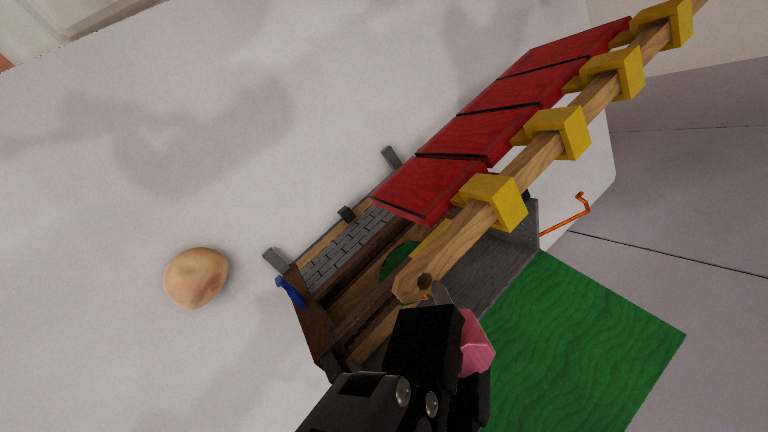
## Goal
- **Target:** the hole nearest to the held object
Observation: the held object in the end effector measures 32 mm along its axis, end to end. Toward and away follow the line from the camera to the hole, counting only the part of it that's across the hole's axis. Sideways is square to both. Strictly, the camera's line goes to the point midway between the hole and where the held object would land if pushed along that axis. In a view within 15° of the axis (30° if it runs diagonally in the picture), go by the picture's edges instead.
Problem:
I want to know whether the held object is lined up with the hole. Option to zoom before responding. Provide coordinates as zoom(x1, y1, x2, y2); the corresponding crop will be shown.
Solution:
zoom(390, 240, 490, 340)
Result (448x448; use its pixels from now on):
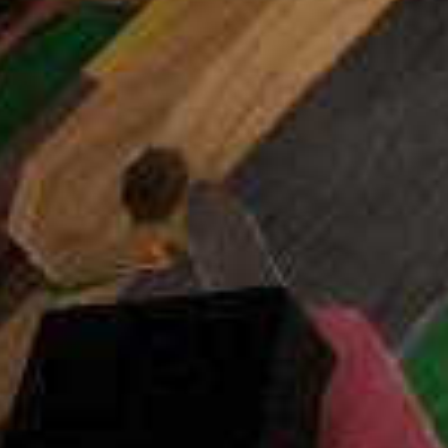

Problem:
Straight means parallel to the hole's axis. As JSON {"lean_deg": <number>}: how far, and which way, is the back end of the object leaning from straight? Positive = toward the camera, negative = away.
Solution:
{"lean_deg": 6.3}

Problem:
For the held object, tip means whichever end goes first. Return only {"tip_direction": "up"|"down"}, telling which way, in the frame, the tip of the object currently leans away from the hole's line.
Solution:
{"tip_direction": "up"}

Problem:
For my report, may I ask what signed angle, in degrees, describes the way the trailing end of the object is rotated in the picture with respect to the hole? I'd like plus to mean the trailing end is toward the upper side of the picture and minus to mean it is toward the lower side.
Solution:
-21.8°

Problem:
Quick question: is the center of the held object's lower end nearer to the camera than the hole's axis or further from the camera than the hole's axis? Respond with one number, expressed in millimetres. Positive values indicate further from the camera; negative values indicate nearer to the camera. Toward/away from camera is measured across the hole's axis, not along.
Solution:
0

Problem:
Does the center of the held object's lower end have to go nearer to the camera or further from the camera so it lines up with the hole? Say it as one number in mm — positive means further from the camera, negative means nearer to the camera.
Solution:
0

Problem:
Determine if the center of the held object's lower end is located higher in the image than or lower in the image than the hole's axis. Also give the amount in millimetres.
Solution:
2 mm higher

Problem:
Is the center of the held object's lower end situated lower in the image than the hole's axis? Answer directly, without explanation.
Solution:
No

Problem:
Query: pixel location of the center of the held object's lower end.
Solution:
(201, 189)

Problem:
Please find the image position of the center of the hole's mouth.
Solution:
(155, 184)

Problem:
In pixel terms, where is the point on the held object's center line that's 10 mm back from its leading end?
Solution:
(241, 278)

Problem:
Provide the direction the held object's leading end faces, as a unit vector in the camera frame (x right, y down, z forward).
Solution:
[-0.13, -0.43, 0.89]

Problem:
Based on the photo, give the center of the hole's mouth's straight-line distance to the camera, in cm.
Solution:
10.9 cm

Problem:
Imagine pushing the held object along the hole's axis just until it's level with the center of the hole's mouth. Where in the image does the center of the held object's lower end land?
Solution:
(170, 169)

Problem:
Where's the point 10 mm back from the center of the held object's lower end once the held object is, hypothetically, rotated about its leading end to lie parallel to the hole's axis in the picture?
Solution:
(284, 244)

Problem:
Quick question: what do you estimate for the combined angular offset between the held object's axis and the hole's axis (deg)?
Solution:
22.7
